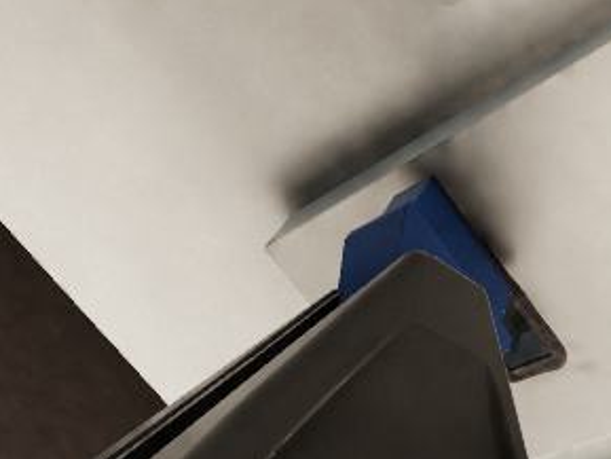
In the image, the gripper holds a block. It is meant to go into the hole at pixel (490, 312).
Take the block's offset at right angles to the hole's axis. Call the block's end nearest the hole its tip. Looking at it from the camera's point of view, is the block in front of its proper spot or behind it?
front
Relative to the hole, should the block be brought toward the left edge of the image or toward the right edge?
It should be brought toward the right edge.
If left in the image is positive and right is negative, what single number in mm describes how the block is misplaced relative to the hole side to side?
+8.0 mm
